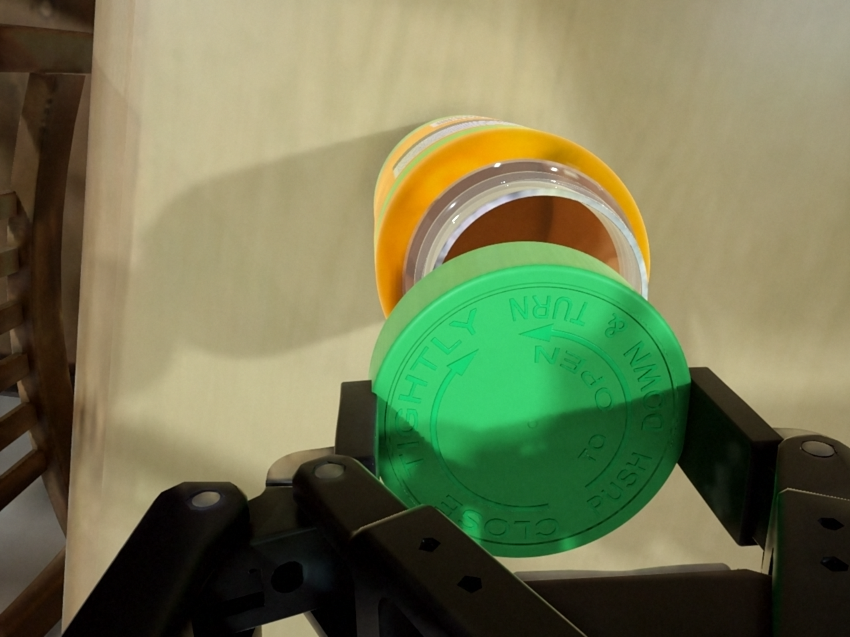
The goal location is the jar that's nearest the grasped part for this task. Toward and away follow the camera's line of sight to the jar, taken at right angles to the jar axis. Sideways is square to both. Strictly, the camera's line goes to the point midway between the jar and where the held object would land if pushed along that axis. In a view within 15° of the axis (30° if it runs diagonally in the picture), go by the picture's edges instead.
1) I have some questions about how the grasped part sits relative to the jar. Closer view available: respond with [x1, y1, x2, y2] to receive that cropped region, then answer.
[200, 0, 720, 520]
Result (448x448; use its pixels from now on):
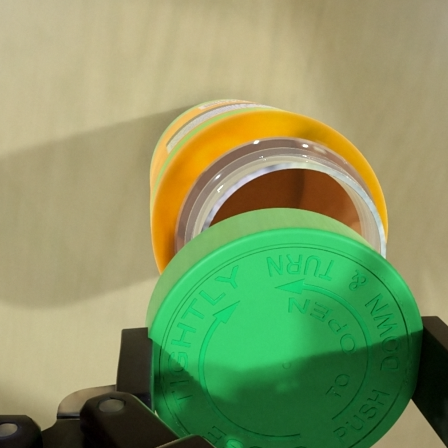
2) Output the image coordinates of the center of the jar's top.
(291, 259)
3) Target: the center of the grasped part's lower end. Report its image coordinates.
(273, 332)
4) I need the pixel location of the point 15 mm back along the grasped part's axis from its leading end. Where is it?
(283, 357)
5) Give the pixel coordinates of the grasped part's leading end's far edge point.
(328, 425)
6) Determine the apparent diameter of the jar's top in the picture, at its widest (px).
194 px
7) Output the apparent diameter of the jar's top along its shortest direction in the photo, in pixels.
181 px
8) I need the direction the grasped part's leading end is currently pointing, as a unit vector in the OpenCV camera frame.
[-0.06, -0.33, 0.94]
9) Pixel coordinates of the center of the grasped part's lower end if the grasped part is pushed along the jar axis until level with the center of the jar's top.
(254, 292)
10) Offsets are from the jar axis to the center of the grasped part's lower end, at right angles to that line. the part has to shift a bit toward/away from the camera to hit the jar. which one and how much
toward, 3.4 mm
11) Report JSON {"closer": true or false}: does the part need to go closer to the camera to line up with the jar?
{"closer": true}
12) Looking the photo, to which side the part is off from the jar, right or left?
Left
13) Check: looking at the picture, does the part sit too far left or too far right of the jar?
Too far left
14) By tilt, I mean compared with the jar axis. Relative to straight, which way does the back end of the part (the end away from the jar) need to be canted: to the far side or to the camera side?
Camera side
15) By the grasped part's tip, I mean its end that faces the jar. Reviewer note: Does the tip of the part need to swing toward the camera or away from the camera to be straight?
The tip needs to swing 2° away from the camera.
